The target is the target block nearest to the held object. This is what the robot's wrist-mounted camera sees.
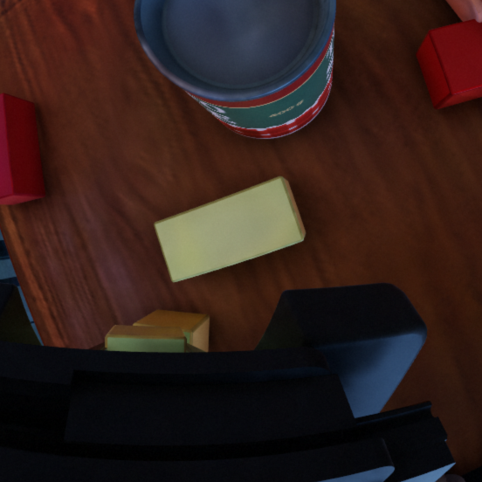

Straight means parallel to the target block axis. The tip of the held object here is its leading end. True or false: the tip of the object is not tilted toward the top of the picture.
True
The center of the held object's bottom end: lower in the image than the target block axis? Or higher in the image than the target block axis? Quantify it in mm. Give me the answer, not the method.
Higher, 4.1 mm
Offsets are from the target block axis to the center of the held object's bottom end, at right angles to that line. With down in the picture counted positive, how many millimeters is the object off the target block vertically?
-4.1 mm
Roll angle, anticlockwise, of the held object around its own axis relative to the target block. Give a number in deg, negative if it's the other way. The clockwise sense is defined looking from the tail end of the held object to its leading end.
+1
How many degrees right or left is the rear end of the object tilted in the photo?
24° right.
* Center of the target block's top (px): (160, 356)
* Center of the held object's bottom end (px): (146, 359)
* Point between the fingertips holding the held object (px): (144, 351)
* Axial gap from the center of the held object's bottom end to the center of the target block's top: 16.3 mm
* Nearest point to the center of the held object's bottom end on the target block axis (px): (146, 368)
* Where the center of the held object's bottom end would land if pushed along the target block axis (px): (161, 348)
